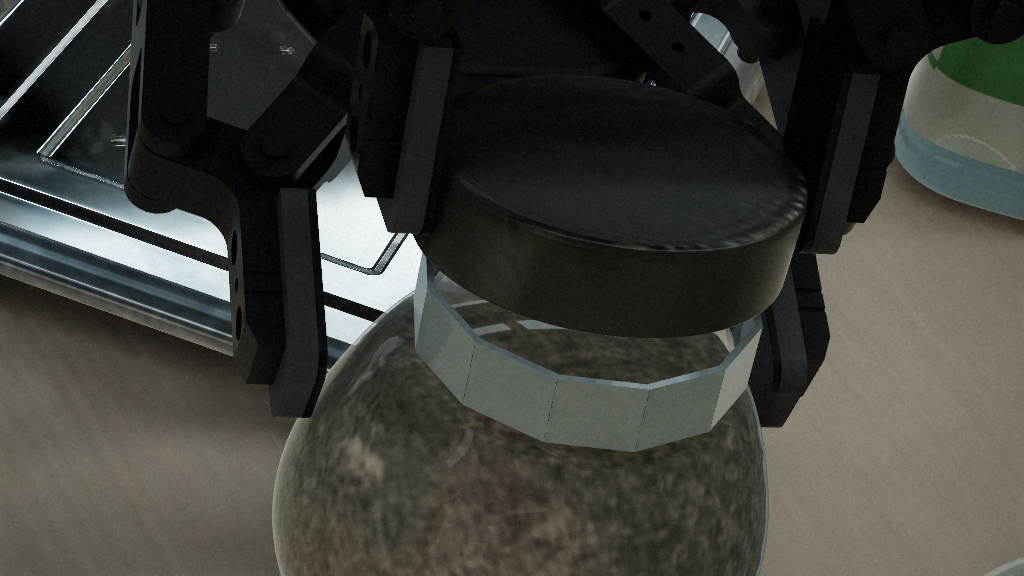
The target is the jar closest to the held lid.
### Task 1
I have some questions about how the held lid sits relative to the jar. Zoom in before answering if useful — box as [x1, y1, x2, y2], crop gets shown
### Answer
[280, 6, 850, 576]
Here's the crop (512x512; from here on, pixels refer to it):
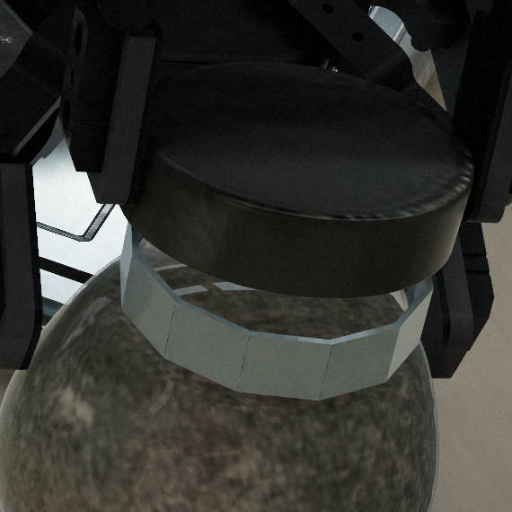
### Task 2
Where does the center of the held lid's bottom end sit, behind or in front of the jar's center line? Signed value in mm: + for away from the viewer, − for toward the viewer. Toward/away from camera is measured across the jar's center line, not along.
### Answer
4.2
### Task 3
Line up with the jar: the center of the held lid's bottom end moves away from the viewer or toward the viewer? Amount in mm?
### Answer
4.2 mm toward
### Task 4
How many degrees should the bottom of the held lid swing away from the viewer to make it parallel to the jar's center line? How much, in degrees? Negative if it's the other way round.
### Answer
7
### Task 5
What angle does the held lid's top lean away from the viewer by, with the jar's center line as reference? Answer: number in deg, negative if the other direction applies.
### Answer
7
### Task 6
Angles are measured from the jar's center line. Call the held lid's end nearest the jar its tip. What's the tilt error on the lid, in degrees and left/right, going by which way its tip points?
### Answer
2° right
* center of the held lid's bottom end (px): [285, 212]
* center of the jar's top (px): [282, 245]
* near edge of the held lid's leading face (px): [265, 292]
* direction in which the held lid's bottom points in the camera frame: [-0.16, 0.87, 0.47]
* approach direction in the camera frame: [-0.17, 0.79, 0.58]
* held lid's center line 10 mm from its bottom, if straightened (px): [294, 171]
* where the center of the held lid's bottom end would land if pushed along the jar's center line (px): [280, 232]
